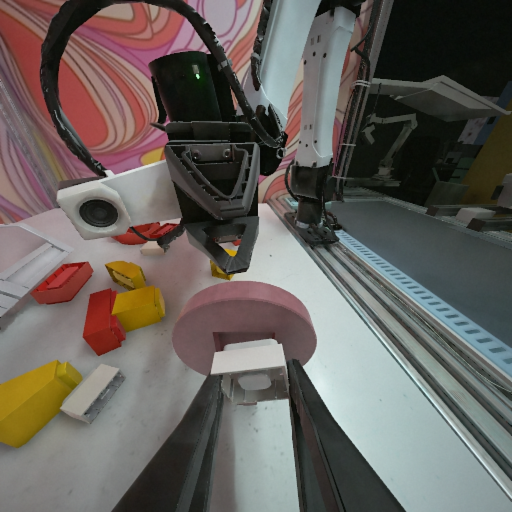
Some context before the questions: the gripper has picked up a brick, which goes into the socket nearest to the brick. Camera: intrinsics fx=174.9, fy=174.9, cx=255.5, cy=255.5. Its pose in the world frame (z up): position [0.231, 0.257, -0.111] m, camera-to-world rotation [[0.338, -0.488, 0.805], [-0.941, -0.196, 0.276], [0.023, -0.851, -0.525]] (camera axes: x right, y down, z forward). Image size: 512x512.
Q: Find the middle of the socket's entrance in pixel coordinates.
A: x=244, y=350
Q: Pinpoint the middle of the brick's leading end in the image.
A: x=254, y=356
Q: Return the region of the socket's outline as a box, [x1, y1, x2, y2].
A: [212, 332, 275, 365]
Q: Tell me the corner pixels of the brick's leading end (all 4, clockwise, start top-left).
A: x=222, y=344, x=276, y=337, x=283, y=366, x=236, y=371
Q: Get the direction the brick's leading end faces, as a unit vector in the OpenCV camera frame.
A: [-0.01, -0.52, 0.86]
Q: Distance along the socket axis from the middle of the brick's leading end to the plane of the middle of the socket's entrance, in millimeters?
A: 5.7 mm
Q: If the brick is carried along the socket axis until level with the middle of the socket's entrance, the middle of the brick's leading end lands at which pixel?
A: x=254, y=345
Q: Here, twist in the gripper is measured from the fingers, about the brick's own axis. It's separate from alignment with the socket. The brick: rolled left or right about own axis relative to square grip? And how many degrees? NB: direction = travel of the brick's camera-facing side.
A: left, 12 degrees
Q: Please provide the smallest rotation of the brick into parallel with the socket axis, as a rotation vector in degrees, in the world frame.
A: [0, -1, 0]
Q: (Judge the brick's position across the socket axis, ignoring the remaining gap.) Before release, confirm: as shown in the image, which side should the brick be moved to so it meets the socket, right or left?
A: Left
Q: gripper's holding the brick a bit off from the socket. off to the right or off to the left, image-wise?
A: to the right
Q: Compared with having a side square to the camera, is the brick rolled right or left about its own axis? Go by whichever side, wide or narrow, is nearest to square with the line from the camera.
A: left
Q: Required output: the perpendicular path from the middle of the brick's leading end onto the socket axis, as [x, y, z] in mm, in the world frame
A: [-1.9, 5.3, -4.4]
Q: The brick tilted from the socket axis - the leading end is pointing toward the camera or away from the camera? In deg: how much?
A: away, 1 degree
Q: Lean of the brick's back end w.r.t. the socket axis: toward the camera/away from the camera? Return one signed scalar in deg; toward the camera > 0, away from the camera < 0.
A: 1
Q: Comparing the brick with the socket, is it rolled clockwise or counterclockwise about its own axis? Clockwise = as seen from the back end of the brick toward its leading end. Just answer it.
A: counterclockwise
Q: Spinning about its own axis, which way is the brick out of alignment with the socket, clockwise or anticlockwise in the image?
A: It's out anticlockwise.
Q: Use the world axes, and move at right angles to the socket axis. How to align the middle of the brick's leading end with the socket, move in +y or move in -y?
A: +y
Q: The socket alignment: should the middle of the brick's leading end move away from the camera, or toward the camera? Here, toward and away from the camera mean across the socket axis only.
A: away
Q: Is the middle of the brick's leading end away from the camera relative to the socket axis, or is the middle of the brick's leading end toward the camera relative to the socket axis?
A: toward
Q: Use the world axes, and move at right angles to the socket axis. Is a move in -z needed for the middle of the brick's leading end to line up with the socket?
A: yes
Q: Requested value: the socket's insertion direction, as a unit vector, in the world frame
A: [0.94, 0.34, 0.00]
